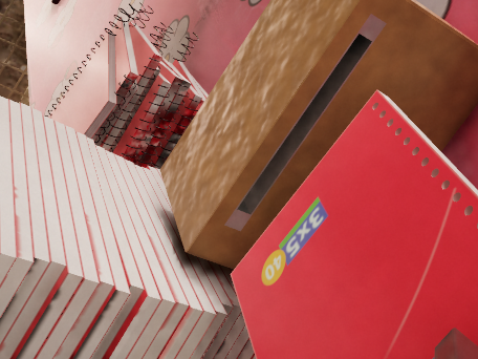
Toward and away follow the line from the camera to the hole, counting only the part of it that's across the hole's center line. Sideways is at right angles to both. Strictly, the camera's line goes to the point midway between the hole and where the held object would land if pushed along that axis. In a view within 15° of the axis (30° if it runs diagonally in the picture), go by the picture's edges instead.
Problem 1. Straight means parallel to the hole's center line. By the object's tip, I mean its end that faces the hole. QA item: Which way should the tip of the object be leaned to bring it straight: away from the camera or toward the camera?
The tip should be leaned 5° toward the camera.
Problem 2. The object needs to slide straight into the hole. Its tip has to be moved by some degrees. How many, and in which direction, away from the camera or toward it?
5 degrees, toward the camera.
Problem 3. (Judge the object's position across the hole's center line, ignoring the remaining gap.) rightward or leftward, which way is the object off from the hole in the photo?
leftward
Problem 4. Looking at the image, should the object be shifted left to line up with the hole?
No
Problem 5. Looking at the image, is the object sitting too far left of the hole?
Yes
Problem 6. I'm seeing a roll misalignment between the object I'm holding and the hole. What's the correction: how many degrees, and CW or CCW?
4° CCW
